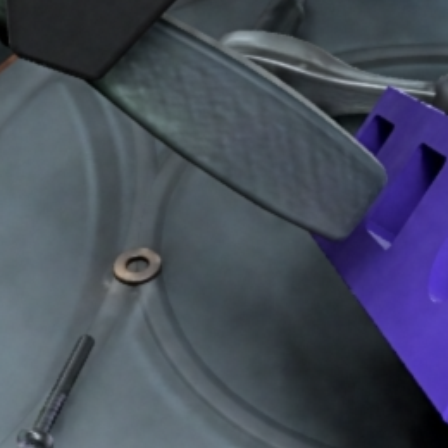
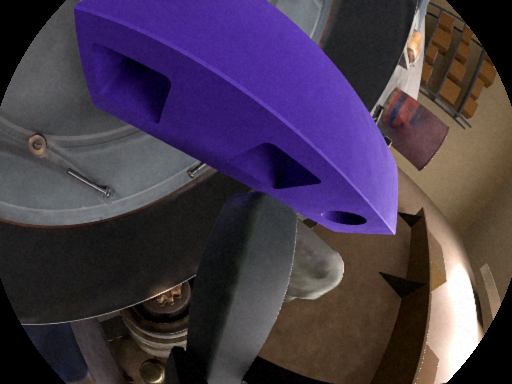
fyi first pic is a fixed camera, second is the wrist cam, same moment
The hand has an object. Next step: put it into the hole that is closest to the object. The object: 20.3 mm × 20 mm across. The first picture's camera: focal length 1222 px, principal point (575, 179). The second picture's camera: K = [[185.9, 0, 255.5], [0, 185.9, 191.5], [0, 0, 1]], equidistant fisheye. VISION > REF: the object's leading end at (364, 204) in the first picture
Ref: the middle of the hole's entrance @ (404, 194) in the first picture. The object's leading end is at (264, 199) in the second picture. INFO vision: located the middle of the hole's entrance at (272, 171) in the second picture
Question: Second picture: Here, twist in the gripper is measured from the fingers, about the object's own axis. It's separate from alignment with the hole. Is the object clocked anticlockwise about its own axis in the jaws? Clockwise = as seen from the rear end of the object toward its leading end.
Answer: No
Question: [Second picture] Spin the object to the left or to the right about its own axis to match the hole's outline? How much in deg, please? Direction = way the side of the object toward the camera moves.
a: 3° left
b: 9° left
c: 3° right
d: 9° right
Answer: a
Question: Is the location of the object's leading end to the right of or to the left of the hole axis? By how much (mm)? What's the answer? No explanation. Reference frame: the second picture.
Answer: 0 mm
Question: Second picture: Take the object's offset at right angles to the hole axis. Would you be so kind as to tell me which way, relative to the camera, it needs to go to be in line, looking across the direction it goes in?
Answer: Toward the camera
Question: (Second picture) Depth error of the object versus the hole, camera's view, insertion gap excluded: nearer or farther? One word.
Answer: farther
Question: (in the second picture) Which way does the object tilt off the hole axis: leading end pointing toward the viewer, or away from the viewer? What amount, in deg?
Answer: Away, 1°
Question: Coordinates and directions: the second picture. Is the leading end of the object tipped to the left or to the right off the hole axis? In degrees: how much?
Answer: Left, 1°
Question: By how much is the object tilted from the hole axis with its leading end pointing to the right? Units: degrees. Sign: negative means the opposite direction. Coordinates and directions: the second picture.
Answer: -1
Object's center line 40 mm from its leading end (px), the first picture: (184, 86)
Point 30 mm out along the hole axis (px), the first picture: (275, 112)
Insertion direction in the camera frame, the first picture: [0.76, 0.52, 0.40]
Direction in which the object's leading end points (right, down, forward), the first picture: [0.74, 0.54, 0.40]
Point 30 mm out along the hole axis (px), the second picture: (241, 275)
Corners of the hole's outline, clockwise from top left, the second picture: (225, 161), (268, 140), (324, 183), (275, 189)
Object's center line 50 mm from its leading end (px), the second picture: (219, 348)
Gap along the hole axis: 7 mm
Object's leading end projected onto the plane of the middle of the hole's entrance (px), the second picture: (269, 179)
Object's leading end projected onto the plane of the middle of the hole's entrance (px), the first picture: (393, 222)
